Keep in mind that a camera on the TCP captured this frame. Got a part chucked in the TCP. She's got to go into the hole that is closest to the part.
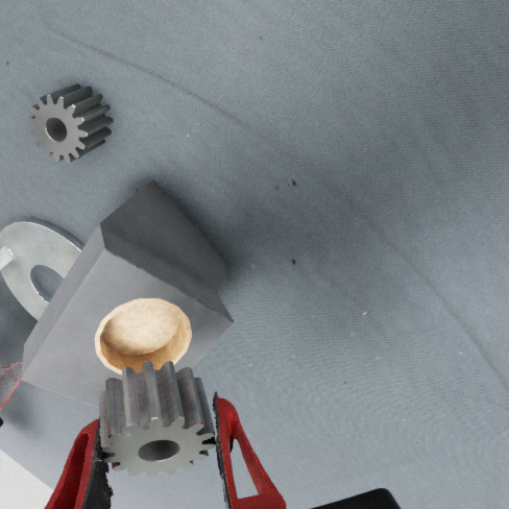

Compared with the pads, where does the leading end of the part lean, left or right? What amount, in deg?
0°

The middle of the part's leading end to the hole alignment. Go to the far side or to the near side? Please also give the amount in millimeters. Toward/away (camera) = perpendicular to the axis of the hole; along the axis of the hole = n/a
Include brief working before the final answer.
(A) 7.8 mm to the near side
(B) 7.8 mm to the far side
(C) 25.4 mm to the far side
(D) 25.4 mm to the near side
Leading end at [151, 396], hole at [143, 340]
Gap along the axis ≈ 45.3 mm
Pushed straight in, it lands at [134, 329]
Its miss has a component of 12.5 px to the near side
Scale that way ≈ 1.6 px/mm
Offset = 12.5 / 1.6 = 7.8 mm
Answer: B

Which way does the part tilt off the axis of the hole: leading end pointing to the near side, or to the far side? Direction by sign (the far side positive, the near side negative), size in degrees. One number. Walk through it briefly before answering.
If it were straight, the part would be seen about 47° from end-on
It's seen about 52° from end-on
Its rear end leans 52 - 47 = 5° to the far side, so its leading end points to the near side
Answer: -5
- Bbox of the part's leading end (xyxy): [98, 359, 203, 426]
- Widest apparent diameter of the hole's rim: 88 px
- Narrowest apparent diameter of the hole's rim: 69 px
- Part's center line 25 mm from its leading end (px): [158, 449]
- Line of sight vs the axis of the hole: 39°
